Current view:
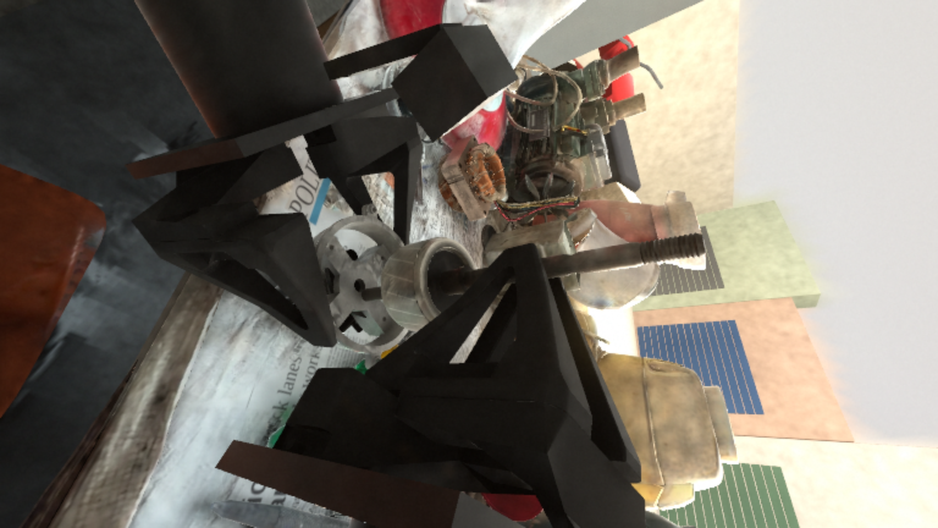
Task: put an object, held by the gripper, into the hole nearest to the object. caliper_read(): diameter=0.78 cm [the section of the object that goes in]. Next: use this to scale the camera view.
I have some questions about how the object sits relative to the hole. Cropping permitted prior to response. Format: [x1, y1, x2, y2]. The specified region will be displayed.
[300, 210, 430, 340]
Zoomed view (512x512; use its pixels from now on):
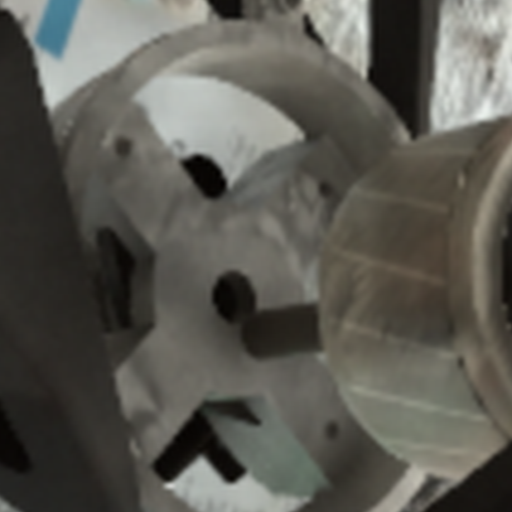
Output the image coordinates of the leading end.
(262, 335)
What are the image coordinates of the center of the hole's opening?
(234, 297)
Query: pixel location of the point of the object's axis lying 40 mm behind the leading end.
(444, 307)
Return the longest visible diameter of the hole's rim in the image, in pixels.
54 px
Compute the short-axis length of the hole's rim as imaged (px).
41 px
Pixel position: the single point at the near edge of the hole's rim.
(213, 301)
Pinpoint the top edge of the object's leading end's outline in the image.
(258, 309)
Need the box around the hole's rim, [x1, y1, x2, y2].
[213, 271, 255, 324]
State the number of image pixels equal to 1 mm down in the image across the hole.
6.6
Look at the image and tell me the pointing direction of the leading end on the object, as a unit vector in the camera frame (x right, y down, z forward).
[-0.78, 0.15, 0.60]
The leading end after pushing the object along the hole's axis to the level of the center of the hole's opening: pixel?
(253, 336)
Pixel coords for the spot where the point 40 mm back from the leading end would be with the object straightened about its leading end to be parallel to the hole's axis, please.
(471, 299)
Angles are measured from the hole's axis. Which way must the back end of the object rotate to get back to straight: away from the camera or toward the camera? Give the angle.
Away from the camera, 8°
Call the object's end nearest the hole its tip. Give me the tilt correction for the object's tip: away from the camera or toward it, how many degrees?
Toward the camera, 8°
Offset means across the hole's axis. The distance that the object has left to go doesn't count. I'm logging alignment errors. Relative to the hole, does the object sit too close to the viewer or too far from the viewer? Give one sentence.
It sits too far from the viewer.
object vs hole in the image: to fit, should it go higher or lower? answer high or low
high
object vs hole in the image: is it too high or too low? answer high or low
low
